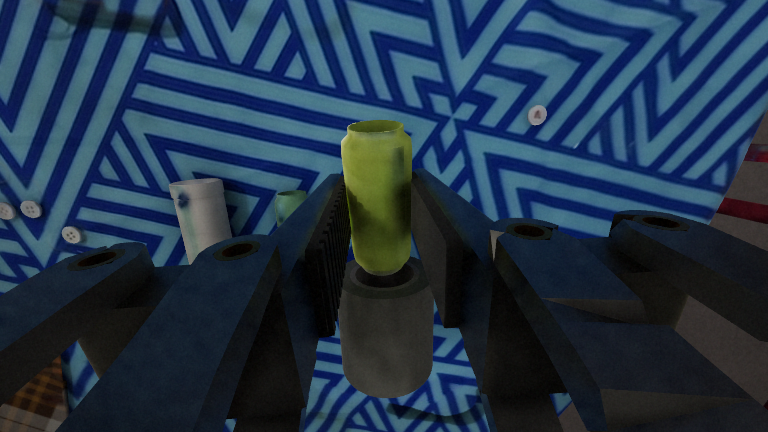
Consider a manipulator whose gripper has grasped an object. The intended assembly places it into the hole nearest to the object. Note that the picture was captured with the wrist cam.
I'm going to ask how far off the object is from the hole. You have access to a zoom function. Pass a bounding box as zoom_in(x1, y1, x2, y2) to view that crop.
zoom_in(270, 70, 490, 290)
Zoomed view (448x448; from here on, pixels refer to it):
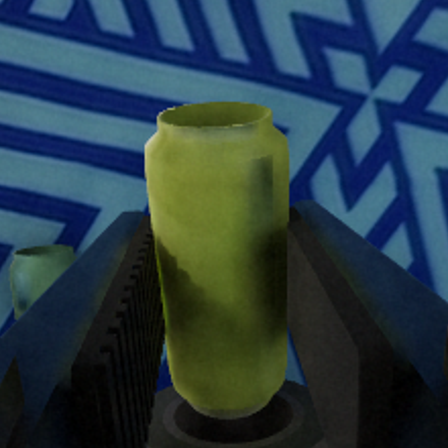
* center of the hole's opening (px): (233, 412)
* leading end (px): (229, 388)
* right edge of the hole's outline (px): (293, 410)
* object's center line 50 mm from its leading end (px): (216, 151)
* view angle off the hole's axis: 63°
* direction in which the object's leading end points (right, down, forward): [0.04, 0.86, 0.51]
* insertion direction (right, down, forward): [0.03, 0.96, 0.27]
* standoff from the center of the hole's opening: 4.3 mm
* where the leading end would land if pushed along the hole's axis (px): (230, 407)
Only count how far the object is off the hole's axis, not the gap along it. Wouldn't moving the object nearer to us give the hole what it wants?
Yes
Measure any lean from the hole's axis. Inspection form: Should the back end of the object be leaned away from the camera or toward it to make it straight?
The back end should be leaned 15° away from the camera.
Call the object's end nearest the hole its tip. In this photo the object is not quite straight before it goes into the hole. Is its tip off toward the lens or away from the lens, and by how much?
Away from the lens, 15°
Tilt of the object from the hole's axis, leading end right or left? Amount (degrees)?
right, 1°
